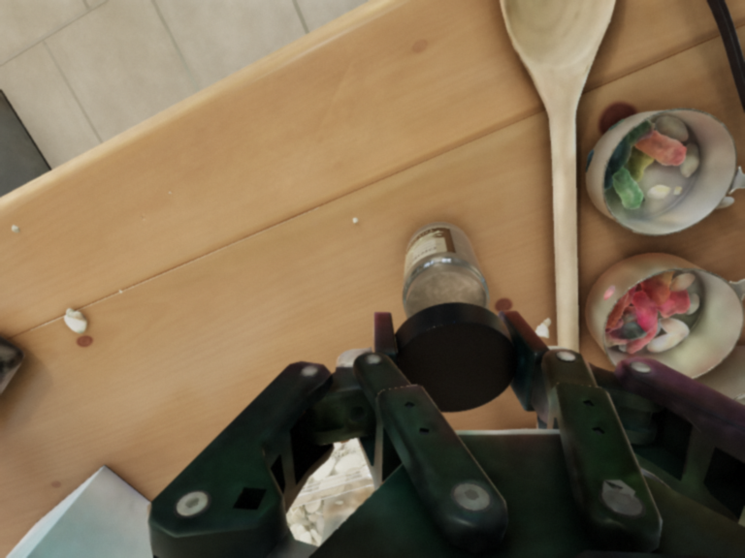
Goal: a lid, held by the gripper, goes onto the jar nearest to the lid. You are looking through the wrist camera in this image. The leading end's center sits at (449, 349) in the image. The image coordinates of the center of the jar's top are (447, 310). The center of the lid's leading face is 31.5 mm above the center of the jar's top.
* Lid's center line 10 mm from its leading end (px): (454, 369)
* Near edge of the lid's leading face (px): (444, 302)
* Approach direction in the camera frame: [0.10, -0.35, 0.93]
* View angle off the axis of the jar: 25°
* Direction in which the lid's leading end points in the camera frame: [0.00, -0.55, 0.84]
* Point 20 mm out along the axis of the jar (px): (450, 332)
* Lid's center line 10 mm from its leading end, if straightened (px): (451, 364)
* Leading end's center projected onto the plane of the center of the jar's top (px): (444, 313)
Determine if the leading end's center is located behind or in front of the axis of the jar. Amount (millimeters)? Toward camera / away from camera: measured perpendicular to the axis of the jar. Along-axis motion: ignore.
1.1 mm behind
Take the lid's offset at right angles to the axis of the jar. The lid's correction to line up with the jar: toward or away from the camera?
Toward
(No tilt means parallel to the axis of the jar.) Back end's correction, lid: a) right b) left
b
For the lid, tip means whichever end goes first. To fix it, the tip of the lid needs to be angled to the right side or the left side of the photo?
It needs to be angled to the right side.
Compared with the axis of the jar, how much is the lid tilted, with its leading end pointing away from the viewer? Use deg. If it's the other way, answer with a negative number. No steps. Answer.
-14
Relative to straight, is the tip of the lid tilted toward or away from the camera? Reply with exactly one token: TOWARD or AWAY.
TOWARD
